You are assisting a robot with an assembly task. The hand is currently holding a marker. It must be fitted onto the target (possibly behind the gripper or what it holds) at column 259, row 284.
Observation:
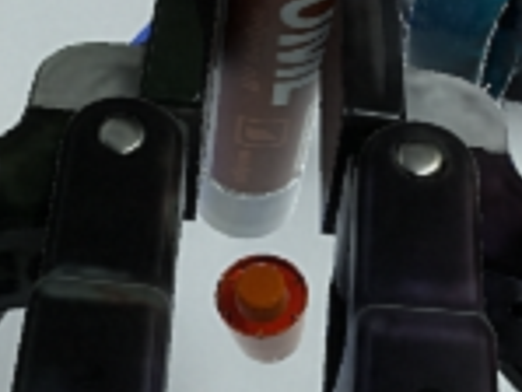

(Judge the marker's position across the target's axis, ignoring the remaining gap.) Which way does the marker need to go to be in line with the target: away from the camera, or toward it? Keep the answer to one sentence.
It needs to go toward the camera.

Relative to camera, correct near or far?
Near

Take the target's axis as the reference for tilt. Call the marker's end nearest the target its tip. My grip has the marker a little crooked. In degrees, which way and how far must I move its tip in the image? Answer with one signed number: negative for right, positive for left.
-8°

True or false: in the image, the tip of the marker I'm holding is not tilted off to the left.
False

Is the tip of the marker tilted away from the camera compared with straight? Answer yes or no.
yes

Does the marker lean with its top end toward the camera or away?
toward
